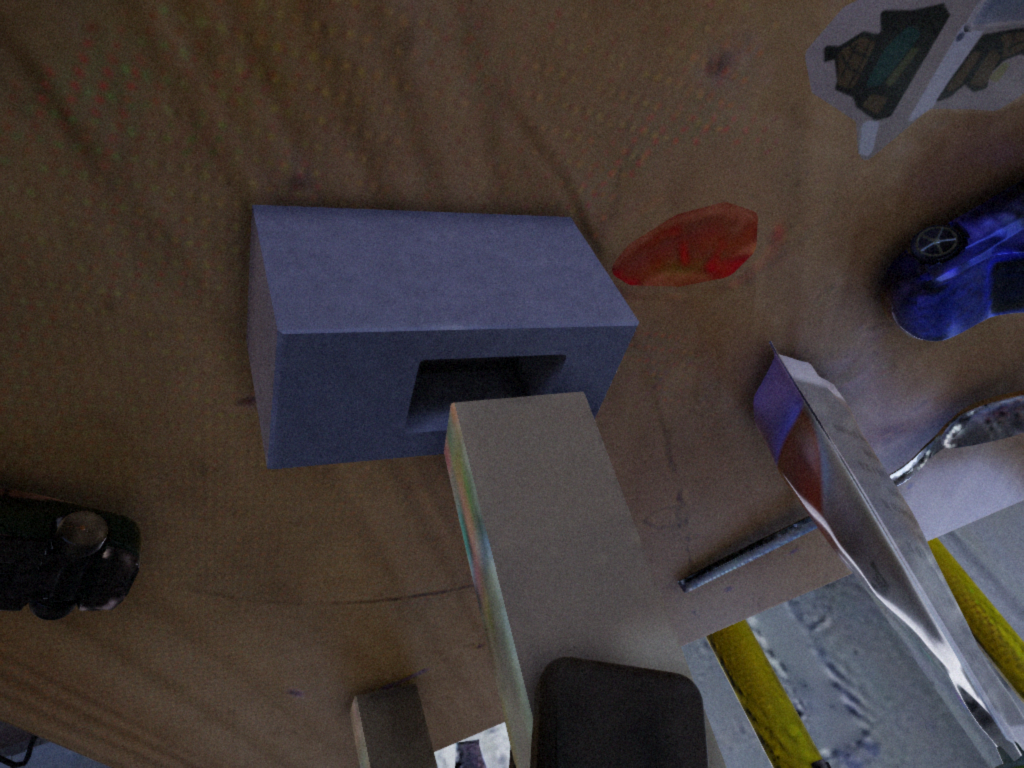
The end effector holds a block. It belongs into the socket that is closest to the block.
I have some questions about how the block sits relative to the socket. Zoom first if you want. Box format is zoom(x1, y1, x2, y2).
zoom(340, 220, 770, 650)
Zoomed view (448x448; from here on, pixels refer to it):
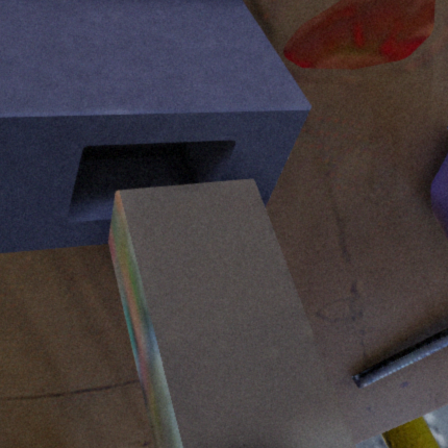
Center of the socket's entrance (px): (151, 181)
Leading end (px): (179, 209)
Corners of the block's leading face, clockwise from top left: (114, 188), (255, 176), (237, 228), (107, 241)
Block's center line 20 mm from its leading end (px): (207, 306)
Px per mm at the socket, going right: 5.6
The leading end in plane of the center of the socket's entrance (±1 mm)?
No
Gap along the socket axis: 6.7 mm
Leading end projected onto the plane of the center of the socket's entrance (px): (168, 182)
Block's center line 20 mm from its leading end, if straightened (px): (219, 299)
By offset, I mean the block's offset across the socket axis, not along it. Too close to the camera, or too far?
Too far.
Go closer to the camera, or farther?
Closer.
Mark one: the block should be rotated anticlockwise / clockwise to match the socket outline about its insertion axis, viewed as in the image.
clockwise
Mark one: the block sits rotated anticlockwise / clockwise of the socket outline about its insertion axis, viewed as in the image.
anticlockwise
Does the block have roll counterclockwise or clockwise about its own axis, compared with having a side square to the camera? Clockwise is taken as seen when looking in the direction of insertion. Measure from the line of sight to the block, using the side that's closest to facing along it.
Clockwise
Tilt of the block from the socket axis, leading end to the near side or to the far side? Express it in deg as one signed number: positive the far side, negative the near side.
-2
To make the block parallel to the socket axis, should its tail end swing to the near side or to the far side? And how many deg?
2 degrees to the near side
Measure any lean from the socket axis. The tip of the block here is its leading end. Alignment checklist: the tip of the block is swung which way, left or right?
right
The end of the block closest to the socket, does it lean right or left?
It leans right.
